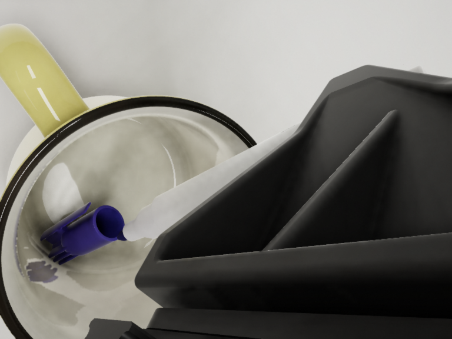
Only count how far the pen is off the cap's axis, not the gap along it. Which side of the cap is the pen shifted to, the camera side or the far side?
The camera side, 5.3 mm.

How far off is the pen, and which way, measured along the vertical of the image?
7.2 mm toward the bottom

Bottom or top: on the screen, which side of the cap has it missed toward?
bottom

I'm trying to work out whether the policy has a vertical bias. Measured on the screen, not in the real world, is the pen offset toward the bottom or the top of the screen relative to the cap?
Bottom
